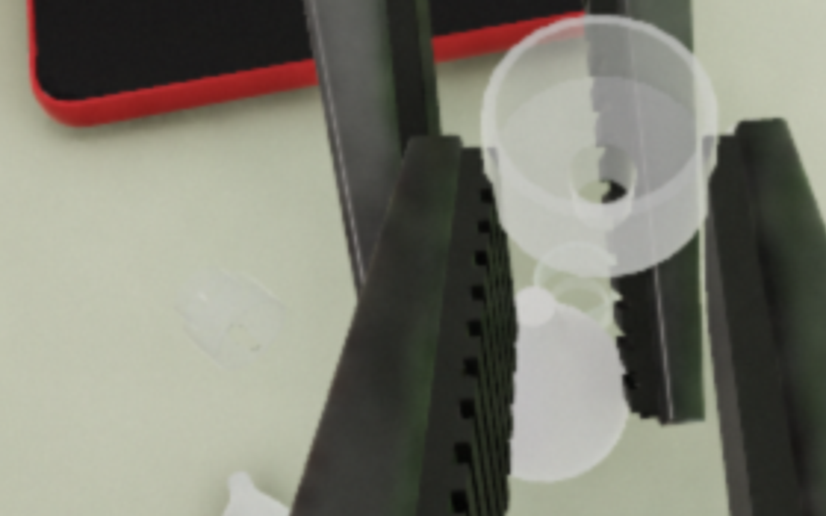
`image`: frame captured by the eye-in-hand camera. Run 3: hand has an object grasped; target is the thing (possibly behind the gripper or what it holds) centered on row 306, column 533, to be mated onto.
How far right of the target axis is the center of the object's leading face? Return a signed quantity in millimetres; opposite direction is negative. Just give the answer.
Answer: 7
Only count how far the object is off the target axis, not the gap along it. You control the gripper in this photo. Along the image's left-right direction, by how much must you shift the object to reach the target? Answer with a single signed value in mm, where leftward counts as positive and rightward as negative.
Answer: +7 mm
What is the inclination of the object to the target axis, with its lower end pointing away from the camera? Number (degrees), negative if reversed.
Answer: 4.7
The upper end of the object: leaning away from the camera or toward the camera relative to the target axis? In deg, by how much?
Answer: toward, 4.7°
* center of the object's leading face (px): (602, 204)
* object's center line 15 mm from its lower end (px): (600, 123)
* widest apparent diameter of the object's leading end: 59 px
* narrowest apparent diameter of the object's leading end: 52 px
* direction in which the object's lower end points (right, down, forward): [-0.07, 0.45, 0.89]
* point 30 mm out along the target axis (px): (512, 148)
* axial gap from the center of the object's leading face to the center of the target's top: 21 mm
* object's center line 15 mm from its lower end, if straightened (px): (599, 110)
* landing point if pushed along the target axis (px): (606, 307)
